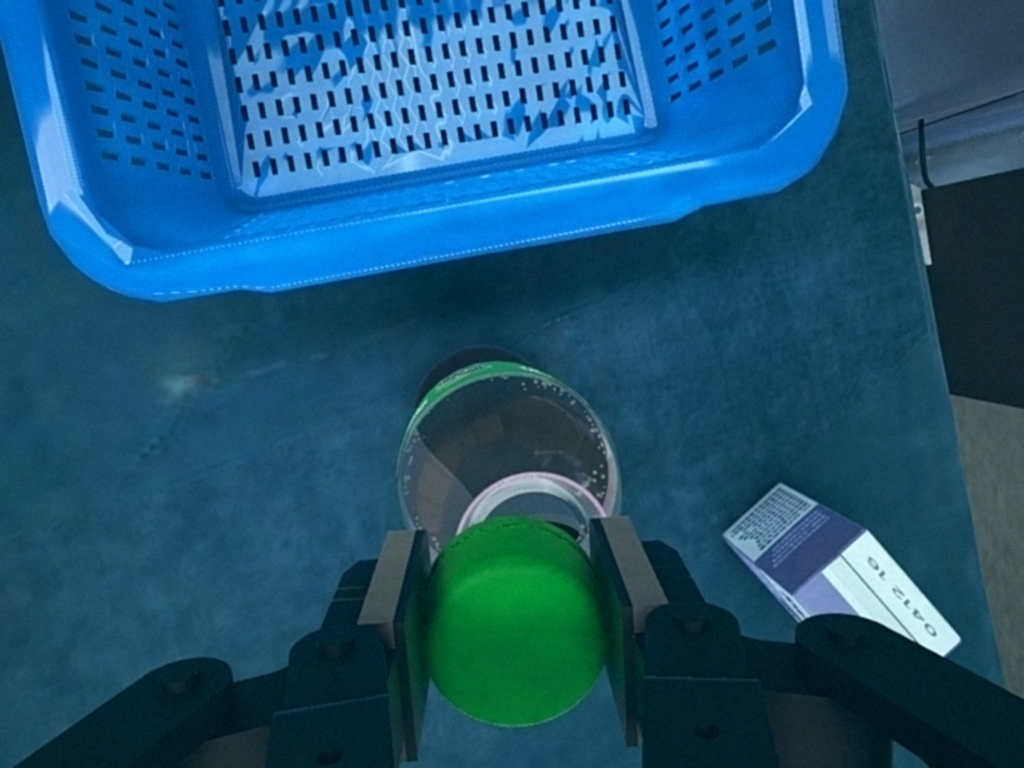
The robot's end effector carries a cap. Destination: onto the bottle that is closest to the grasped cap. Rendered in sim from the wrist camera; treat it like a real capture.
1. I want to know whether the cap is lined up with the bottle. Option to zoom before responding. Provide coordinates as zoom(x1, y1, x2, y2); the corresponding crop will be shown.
zoom(330, 368, 730, 768)
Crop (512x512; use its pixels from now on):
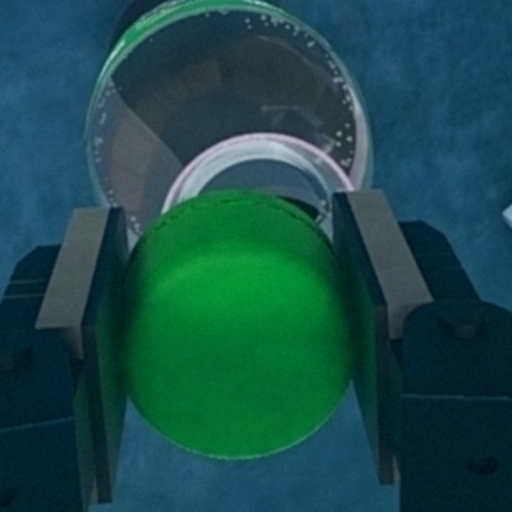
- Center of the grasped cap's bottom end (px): (233, 293)
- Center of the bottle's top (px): (274, 268)
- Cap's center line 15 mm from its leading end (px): (237, 350)
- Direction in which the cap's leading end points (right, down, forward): [-0.03, -0.22, 0.97]
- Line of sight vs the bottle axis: 20°
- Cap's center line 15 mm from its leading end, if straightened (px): (243, 336)
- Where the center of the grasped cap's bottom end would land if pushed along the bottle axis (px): (228, 272)
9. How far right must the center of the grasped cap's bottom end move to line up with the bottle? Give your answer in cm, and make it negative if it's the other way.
0.7
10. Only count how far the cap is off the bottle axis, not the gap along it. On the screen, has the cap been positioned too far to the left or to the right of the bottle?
It has been positioned too far to the left.
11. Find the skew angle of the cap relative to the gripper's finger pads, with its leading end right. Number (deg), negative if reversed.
-1
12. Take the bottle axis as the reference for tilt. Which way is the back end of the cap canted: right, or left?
It's canted left.
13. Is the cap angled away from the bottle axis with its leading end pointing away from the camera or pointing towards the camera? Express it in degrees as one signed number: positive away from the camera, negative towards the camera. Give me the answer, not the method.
-6
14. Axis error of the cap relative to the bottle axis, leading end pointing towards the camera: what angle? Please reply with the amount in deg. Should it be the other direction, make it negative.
6
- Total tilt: 7°
